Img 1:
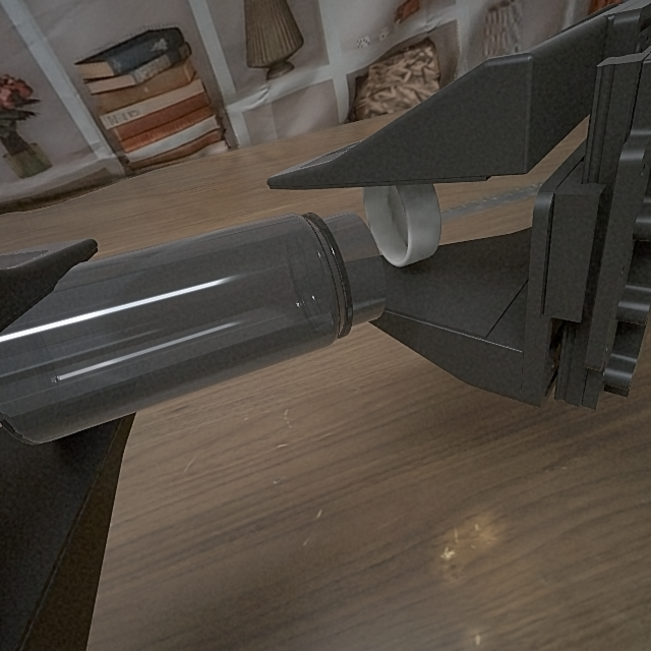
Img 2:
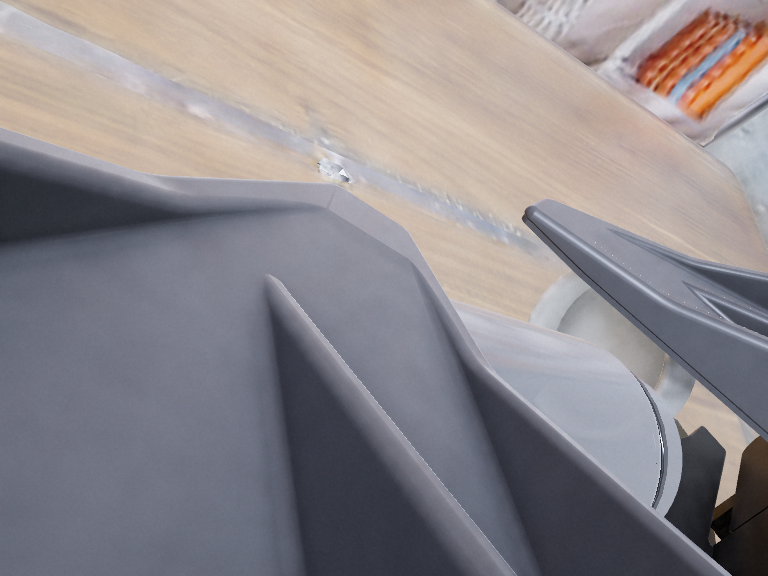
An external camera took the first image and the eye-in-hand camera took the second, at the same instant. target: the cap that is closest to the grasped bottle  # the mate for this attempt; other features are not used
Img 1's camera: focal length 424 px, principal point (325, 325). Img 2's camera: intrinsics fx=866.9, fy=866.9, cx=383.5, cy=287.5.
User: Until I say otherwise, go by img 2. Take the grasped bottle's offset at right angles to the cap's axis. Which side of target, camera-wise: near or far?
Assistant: Near.

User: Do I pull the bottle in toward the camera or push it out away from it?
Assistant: Push it out away from the camera, 17.3 mm.

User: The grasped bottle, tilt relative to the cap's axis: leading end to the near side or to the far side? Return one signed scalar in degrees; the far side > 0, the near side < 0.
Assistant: 7

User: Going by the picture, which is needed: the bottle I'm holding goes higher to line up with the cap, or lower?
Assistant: higher
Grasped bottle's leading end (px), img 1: (358, 266)
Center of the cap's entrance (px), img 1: (383, 215)
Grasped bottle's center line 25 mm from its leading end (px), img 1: (272, 291)
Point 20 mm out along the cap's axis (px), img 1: (327, 234)
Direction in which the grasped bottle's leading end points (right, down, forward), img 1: [0.92, -0.30, 0.27]
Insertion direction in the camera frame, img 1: [0.93, -0.34, 0.16]
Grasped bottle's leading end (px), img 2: (594, 455)
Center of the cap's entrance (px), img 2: (590, 348)
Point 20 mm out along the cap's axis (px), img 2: (529, 334)
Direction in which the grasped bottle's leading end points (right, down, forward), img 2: [0.64, 0.19, 0.74]
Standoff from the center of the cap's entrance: 20.0 mm
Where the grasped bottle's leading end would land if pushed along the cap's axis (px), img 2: (655, 460)
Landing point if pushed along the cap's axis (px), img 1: (423, 243)

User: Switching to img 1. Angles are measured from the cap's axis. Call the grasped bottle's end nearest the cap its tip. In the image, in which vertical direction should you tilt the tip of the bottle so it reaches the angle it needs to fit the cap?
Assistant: Up

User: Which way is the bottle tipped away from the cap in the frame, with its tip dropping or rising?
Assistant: dropping
